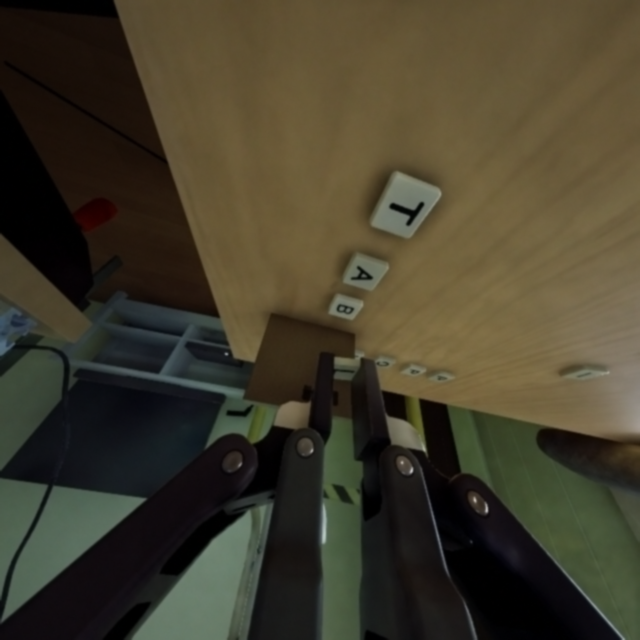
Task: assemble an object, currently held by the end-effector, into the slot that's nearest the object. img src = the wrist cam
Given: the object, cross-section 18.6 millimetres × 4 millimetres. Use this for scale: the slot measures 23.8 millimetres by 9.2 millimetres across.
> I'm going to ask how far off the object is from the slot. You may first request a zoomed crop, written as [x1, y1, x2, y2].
[270, 320, 370, 420]
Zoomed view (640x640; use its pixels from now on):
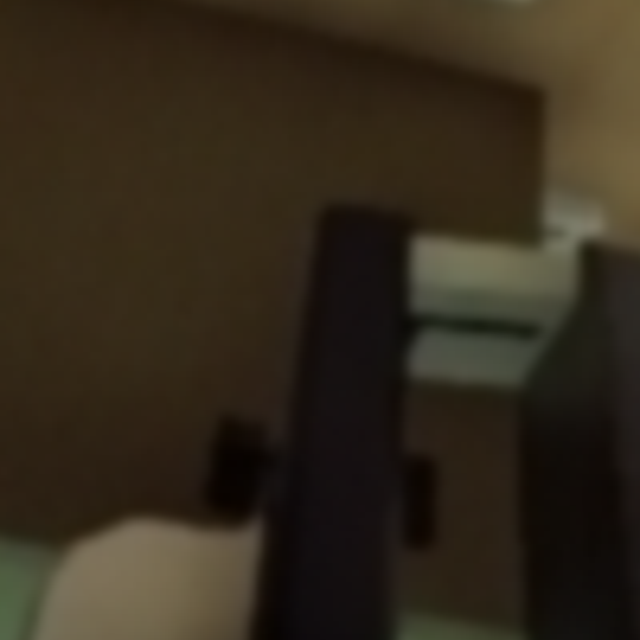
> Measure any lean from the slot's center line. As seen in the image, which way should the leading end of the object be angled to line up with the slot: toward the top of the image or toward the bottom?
top
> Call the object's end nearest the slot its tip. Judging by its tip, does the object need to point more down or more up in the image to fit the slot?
up
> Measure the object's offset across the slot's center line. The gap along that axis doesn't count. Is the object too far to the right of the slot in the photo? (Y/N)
Y
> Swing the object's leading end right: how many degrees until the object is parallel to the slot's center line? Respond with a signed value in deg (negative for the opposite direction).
-7.3
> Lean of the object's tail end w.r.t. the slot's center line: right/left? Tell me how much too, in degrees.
left, 7.3°
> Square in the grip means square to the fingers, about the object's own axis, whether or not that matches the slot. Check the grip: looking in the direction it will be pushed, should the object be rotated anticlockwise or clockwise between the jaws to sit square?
It should be rotated clockwise between the jaws.
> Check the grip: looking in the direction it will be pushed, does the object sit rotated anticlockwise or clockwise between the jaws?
It sits rotated anticlockwise between the jaws.
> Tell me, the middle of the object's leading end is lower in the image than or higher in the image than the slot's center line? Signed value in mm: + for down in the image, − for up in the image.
-5.6
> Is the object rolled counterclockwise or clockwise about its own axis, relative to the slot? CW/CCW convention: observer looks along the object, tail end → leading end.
counterclockwise
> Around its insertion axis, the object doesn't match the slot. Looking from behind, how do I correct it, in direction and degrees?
Clockwise by 3.8°
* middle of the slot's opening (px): (324, 483)
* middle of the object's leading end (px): (437, 359)
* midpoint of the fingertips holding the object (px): (466, 307)
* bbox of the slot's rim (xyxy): [202, 415, 438, 553]
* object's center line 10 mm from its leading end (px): (463, 312)
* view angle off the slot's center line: 18.3°
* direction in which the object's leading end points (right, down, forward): [-0.13, 0.61, 0.78]
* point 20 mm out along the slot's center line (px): (383, 440)
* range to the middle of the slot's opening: 13.4 cm
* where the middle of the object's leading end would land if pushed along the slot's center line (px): (353, 428)
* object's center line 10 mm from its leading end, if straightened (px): (479, 325)
